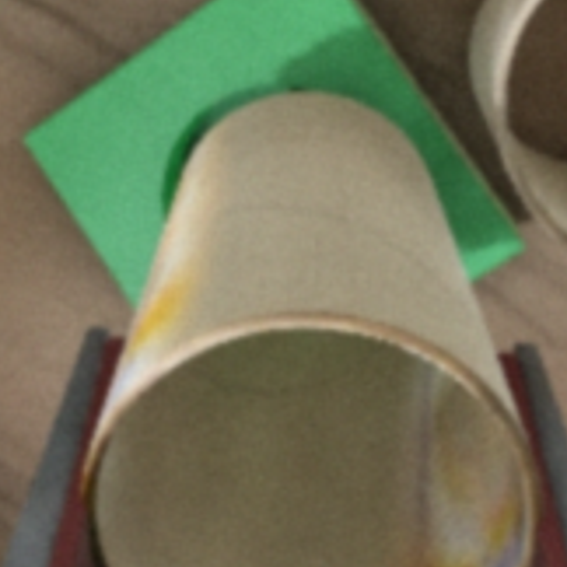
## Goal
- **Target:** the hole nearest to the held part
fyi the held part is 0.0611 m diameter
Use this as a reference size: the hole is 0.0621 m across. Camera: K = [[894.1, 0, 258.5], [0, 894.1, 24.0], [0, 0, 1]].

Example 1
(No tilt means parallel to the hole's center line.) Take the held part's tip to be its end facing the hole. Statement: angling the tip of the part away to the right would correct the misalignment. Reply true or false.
true

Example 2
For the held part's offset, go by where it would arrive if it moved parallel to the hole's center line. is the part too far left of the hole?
no

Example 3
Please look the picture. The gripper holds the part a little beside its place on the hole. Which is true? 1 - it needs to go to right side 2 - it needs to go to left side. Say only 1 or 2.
2

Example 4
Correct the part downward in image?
Yes

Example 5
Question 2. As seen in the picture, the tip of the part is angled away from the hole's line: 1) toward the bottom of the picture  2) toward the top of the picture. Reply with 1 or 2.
2

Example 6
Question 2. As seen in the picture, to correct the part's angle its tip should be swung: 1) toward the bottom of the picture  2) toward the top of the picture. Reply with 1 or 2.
1
